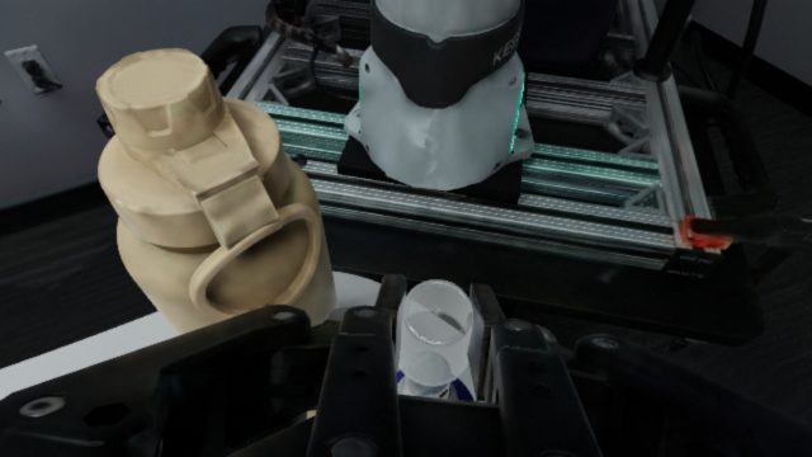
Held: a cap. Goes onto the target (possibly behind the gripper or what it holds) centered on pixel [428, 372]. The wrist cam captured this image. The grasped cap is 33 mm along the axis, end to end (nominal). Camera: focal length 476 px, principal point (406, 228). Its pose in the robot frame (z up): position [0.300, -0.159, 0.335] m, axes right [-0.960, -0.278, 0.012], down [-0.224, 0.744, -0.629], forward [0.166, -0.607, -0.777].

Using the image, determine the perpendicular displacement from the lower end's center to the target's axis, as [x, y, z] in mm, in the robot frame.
[-0.1, 1.9, 0.0]

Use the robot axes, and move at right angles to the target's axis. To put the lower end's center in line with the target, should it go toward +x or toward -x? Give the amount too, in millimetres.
0 mm

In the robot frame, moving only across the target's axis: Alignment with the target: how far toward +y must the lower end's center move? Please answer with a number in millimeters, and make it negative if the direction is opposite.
2

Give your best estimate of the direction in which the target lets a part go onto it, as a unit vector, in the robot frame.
[0.00, 0.00, -1.00]

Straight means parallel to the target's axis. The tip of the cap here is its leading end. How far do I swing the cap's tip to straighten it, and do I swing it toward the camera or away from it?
7°, toward the camera

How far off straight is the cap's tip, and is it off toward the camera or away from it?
7°, away from the camera

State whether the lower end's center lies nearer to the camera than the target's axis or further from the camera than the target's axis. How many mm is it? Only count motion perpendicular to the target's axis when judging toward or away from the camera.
Further, 2 mm
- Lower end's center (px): (431, 346)
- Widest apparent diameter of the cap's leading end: 79 px
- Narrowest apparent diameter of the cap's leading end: 76 px
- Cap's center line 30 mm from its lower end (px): (437, 314)
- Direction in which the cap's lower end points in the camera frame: [-0.01, 0.52, 0.85]
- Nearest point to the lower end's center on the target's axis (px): (430, 351)
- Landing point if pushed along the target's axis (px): (429, 367)
